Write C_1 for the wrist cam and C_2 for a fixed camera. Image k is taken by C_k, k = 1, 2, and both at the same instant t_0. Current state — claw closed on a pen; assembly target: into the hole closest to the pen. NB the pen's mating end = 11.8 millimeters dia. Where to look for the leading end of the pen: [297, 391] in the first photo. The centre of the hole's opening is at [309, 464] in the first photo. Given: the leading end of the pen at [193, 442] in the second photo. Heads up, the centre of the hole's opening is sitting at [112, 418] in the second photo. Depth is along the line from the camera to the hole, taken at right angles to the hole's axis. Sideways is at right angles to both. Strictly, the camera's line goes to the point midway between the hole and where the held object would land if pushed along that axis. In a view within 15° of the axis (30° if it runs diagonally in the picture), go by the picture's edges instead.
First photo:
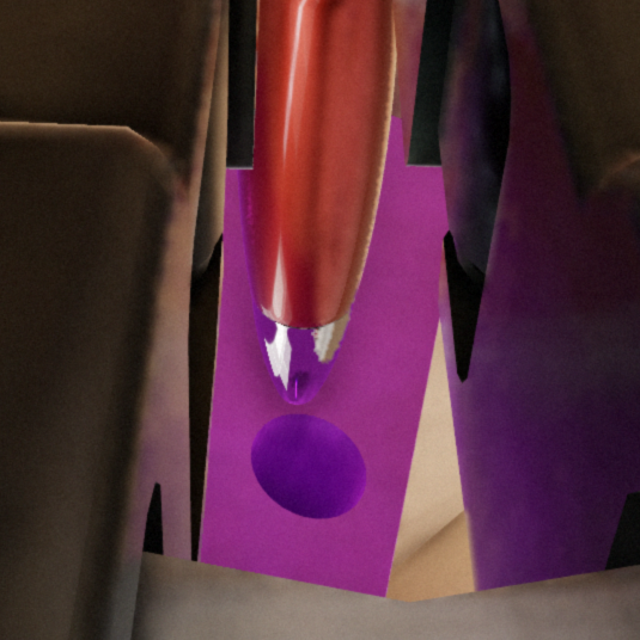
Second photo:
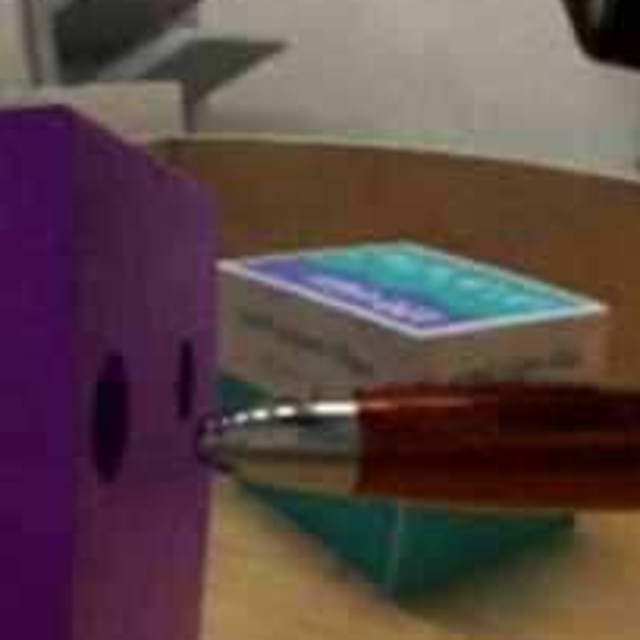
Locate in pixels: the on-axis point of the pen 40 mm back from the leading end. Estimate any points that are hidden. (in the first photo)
[318, 82]

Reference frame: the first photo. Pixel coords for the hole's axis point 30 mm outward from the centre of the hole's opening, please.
[406, 267]

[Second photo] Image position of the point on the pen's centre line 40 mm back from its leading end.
[576, 448]

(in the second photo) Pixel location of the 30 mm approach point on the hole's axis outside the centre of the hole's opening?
[441, 452]

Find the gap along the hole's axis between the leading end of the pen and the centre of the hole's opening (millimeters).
7 mm

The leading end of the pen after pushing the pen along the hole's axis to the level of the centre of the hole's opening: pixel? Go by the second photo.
[123, 435]

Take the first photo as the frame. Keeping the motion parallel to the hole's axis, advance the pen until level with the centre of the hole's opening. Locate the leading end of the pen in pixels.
[277, 433]

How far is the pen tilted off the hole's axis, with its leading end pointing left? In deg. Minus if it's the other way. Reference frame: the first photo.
-13

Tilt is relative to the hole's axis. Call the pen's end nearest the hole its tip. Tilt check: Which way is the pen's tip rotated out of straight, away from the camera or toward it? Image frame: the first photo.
The tip is rotated 5° away from the camera.

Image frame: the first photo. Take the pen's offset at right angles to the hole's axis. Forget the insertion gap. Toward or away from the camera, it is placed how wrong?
Too far away from the camera

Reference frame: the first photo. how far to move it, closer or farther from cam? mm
closer, 2 mm

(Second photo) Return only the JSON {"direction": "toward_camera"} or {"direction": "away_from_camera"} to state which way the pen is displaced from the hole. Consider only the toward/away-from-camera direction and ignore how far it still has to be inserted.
{"direction": "away_from_camera"}

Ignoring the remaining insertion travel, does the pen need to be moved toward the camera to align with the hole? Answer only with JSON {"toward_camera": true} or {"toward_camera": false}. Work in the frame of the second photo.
{"toward_camera": true}
